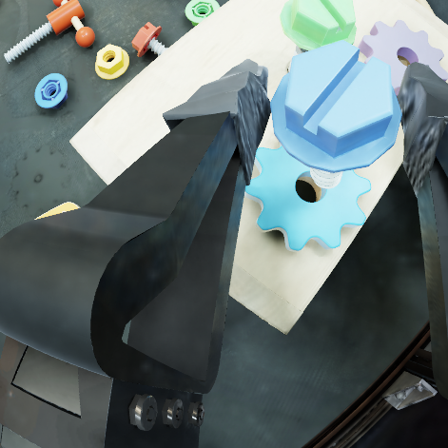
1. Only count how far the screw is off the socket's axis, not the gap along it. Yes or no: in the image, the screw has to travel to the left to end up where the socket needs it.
Yes

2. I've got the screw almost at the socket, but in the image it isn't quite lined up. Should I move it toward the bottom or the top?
bottom

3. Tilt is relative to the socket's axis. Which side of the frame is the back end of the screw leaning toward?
Left

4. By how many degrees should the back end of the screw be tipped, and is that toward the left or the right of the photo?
12°, toward the right.

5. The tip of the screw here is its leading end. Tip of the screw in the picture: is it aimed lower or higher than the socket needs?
lower

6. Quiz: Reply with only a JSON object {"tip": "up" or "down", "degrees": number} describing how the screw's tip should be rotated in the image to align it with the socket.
{"tip": "up", "degrees": 5}

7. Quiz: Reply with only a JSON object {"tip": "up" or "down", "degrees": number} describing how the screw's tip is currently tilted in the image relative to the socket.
{"tip": "down", "degrees": 5}
